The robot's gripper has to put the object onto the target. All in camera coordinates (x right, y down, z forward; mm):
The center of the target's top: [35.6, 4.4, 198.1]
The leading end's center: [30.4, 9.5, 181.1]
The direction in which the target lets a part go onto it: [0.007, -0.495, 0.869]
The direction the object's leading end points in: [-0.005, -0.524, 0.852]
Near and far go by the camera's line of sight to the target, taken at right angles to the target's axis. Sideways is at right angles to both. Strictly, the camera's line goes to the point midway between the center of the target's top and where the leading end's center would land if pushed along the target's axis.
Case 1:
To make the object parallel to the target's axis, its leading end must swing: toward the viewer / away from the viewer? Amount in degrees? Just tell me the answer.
Away, 2.0°
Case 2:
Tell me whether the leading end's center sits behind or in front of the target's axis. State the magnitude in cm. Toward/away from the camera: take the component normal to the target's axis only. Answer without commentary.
In front, 0.54 cm
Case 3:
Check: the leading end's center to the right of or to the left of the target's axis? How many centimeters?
Left, 0.37 cm
